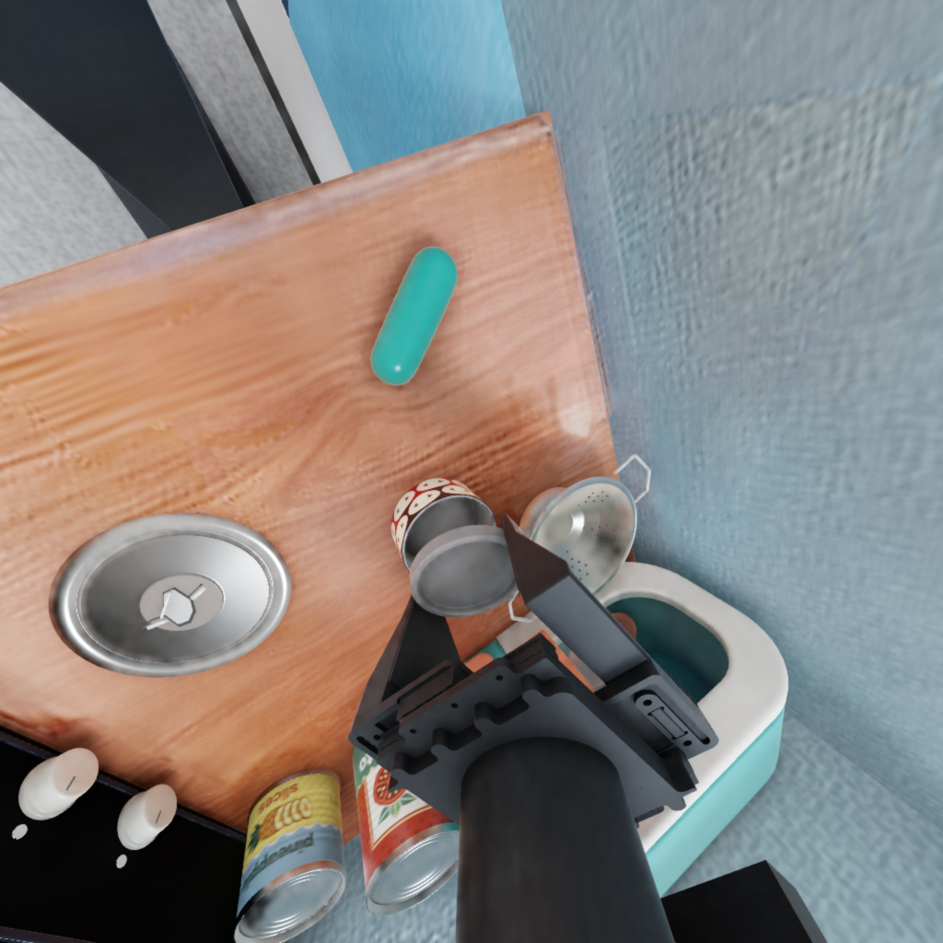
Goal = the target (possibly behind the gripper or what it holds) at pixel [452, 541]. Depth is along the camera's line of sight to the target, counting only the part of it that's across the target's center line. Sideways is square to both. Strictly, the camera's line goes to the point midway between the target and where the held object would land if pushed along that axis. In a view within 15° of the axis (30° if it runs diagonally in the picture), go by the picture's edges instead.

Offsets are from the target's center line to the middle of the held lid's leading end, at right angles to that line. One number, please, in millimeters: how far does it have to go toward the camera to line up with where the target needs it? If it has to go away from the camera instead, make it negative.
+7 mm
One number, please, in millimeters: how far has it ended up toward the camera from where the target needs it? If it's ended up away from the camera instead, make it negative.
-7 mm
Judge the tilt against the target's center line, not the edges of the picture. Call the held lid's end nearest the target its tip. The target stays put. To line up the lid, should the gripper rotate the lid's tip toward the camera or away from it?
Rotate the tip 7° away from the camera.
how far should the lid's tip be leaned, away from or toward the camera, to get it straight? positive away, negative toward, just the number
+7°
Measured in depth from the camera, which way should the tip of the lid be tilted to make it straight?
Away from the camera
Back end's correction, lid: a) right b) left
a
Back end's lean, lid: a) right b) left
b
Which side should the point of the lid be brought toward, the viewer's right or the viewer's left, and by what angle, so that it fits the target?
The viewer's left, 17°
